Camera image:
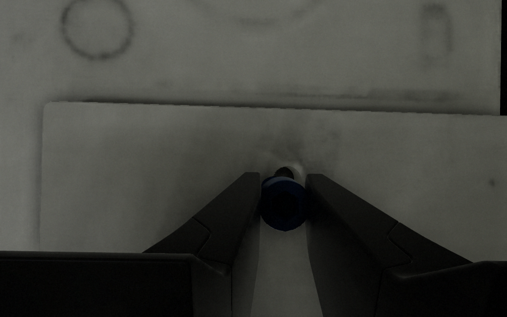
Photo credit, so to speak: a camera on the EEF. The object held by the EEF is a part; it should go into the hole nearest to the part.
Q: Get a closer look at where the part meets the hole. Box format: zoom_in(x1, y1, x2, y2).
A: zoom_in(210, 130, 310, 230)
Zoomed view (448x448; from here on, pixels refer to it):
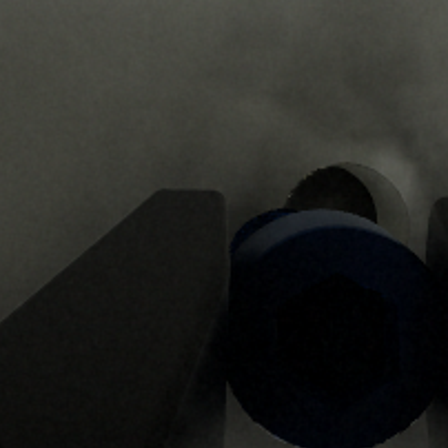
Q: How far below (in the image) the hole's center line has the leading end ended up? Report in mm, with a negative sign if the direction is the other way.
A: 2.5
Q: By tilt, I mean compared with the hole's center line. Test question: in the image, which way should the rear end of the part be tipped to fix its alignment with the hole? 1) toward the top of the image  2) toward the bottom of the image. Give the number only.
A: 1
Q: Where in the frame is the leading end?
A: (282, 266)
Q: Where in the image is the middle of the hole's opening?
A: (345, 228)
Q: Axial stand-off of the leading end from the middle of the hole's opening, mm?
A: Hard to tell when looking along the axis: probably 0 to 10 mm. A side view would help.
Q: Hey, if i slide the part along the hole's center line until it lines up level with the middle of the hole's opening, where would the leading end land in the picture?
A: (279, 264)
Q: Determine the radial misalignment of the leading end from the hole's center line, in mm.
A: 5.2 mm
